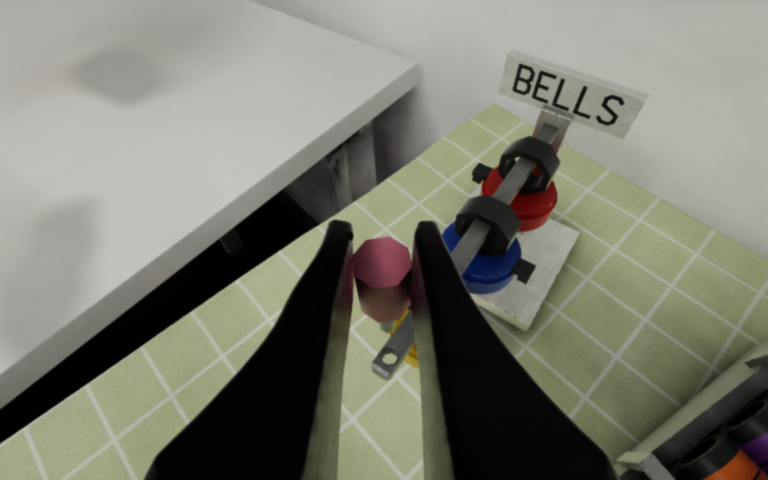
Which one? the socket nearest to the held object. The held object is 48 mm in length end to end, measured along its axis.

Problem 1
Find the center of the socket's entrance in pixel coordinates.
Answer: (389, 355)

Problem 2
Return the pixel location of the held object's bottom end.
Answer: (387, 330)

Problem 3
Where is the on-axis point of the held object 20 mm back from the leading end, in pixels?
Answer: (385, 306)

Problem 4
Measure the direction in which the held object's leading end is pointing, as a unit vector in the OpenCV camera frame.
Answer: [0.04, 0.55, 0.83]

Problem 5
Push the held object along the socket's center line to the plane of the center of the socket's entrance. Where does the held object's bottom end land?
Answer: (389, 357)

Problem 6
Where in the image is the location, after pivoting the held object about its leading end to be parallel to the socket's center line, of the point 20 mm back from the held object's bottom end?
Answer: (386, 305)

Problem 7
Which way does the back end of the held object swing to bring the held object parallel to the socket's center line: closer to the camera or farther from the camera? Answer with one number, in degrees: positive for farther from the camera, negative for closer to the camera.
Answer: 1

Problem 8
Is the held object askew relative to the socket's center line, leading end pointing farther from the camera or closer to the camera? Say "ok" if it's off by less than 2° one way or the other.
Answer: ok

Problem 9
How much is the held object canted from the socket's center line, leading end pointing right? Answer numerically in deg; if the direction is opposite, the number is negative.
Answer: 1
